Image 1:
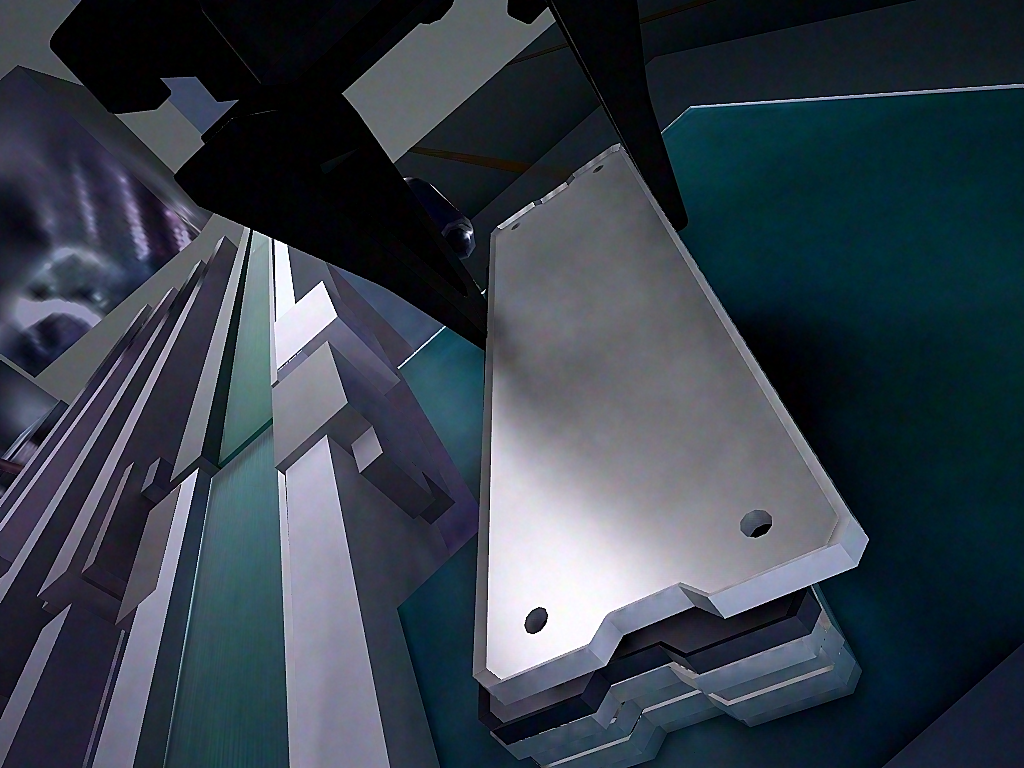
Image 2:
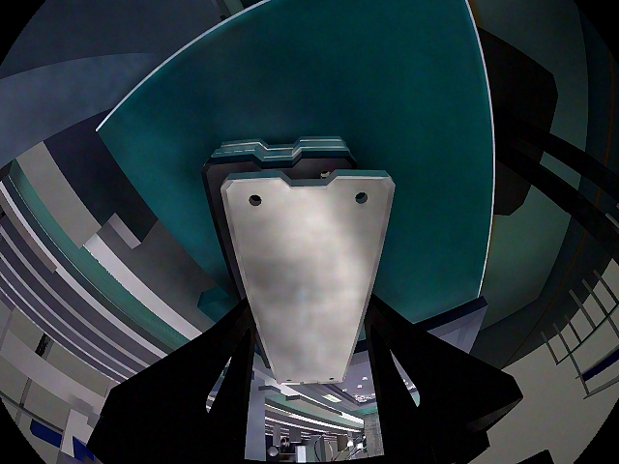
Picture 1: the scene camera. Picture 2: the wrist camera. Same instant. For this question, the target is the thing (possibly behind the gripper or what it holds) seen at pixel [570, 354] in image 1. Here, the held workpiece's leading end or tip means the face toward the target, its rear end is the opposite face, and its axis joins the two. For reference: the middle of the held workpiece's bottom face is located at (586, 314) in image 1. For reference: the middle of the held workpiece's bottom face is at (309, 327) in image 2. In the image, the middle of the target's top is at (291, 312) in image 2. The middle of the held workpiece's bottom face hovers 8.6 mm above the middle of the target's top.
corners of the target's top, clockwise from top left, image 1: (486, 268), (611, 185), (823, 613), (478, 743)
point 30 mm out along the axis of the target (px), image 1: (499, 261)
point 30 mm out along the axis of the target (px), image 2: (291, 364)
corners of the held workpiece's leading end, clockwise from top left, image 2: (221, 174), (392, 170), (342, 377), (277, 379)
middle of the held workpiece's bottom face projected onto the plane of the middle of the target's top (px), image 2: (308, 314)
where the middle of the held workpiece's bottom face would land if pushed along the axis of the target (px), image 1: (605, 340)
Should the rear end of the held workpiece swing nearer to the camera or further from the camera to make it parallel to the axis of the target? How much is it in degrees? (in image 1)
1° nearer
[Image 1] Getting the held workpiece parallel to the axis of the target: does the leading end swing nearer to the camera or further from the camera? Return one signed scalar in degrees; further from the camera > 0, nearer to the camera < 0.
1
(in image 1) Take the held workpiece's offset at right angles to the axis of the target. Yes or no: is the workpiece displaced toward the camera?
Yes
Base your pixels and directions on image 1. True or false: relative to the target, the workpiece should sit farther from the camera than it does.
True
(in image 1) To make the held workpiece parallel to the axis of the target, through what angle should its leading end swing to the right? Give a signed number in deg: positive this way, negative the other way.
0
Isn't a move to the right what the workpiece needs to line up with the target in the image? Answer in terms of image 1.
No
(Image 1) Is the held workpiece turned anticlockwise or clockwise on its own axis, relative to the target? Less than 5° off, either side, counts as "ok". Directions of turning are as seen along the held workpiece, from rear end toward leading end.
ok
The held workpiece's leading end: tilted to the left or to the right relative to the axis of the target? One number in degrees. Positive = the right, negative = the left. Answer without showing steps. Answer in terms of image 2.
1
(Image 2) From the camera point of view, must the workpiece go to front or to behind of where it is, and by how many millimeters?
To front, 2 mm
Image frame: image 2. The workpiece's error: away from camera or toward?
Away from the camera.
